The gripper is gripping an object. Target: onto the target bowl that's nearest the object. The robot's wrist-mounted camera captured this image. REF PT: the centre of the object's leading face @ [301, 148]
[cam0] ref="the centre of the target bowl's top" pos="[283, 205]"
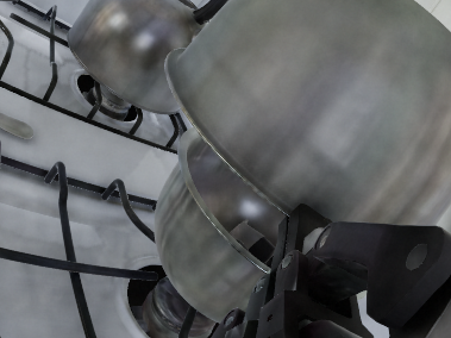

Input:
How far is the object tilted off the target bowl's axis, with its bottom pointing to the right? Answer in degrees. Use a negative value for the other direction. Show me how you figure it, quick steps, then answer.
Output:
Bottom at [301, 148]
50 mm back along its center line: [348, 91]
If it were straight, that would be at [348, 91]
The difference has a component of 0.7 px to the left
At about 1.51 px/mm, that's 0.7 / 1.51 = 0.5 mm
Its rear end leans asin(0.5 / 50) = 1° that way, so its bottom points to the right
Answer: 1

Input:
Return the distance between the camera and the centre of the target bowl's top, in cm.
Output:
30.0 cm

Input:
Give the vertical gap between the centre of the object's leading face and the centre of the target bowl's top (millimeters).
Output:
44.6 mm

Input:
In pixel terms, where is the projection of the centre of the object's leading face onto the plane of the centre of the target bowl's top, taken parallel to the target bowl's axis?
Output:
[261, 194]
